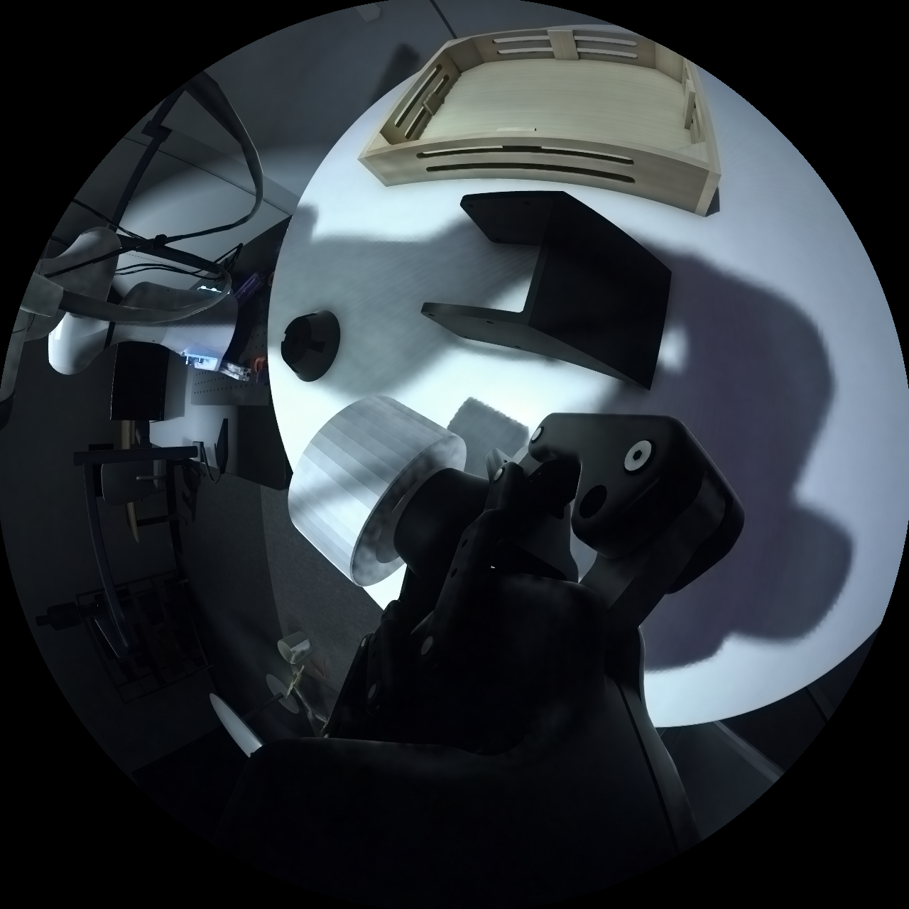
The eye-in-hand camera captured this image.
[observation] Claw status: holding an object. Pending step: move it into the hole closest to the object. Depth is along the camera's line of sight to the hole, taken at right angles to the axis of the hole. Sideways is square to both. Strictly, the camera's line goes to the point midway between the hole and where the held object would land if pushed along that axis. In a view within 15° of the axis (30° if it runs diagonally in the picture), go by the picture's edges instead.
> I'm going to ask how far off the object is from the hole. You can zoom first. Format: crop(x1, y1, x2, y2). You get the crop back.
crop(330, 360, 540, 570)
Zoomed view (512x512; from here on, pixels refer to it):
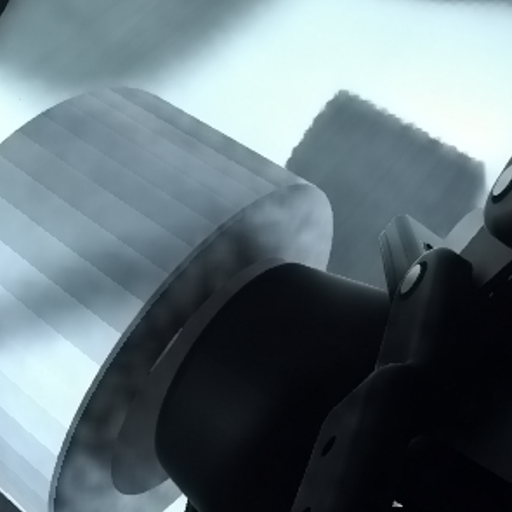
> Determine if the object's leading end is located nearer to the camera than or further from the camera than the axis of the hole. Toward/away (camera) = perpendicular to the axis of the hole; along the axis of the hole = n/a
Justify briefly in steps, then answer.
Leading end at (234, 368), hole at (209, 380)
Gap along the axis ≈ 4.7 mm
Pushed straight in, it lands at (214, 354)
Its miss has a component of 10.7 px nearer to the camera
Scale that way ≈ 1.63 px/mm
Offset = 10.7 / 1.63 = 6.6 mm
Answer: nearer
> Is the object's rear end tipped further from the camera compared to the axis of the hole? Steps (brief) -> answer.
If it were straight, the object would be seen about 73° from end-on
It's seen about 70° from end-on
Its rear end leans 73 - 70 = 3° nearer to the camera, so its leading end points further from the camera
Answer: no
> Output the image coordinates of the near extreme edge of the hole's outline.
(163, 351)
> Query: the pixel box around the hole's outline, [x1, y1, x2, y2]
[111, 257, 293, 495]
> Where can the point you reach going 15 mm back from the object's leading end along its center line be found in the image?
(297, 410)
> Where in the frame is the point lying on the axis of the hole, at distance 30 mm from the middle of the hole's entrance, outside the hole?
(332, 465)
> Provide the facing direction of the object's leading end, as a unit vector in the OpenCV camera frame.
[-0.81, -0.46, 0.36]
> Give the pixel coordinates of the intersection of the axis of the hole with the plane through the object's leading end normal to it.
(227, 394)
